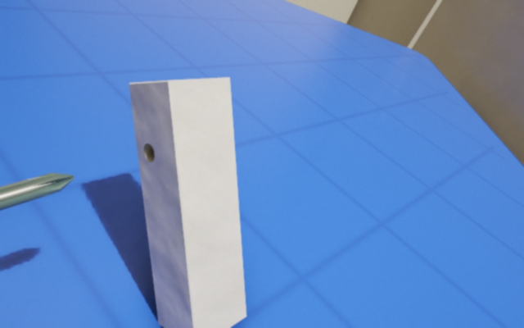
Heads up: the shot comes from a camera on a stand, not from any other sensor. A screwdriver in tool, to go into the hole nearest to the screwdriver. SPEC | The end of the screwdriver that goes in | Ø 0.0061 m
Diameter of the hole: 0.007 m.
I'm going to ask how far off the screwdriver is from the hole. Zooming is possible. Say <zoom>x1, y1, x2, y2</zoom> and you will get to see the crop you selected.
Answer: <zoom>0, 60, 220, 280</zoom>
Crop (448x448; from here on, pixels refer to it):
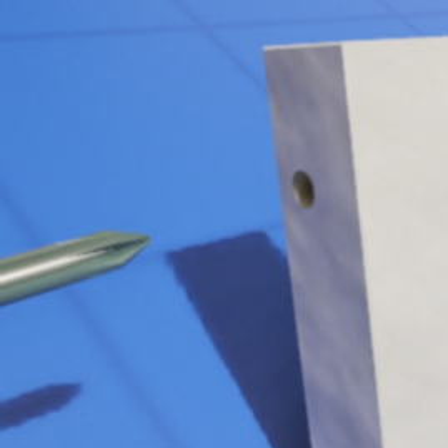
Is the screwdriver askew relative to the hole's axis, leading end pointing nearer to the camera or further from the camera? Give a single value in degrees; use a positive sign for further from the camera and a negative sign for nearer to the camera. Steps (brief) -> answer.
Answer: If it were straight, the screwdriver would be seen about 70° from end-on
It's seen about 74° from end-on
Its rear end leans 74 - 70 = 4° further from the camera, so its leading end points nearer to the camera
Answer: -4
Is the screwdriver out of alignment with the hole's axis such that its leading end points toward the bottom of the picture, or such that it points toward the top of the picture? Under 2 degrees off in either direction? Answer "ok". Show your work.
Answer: Leading end at x=148, y=238
10 mm back along its center line: x=76, y=260
If it were straight, that would be at x=76, y=254
The difference has a component of 6.3 px toward the bottom of the picture
At about 7.12 px/mm, that's 6.3 / 7.12 = 0.9 mm
Its rear end leans asin(0.9 / 10) = 5° that way, so its leading end points toward the top of the picture
Answer: Up
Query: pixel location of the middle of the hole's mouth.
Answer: x=303, y=189
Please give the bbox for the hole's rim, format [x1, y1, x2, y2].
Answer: [292, 170, 314, 209]
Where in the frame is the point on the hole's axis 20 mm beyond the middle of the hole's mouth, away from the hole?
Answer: x=191, y=211
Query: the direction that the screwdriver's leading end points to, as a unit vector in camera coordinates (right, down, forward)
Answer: [0.70, -0.28, 0.65]
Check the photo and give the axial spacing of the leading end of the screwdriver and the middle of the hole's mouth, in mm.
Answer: 28.0
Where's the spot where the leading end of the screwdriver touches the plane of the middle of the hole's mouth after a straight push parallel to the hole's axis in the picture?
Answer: x=311, y=203
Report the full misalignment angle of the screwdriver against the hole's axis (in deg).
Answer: 6
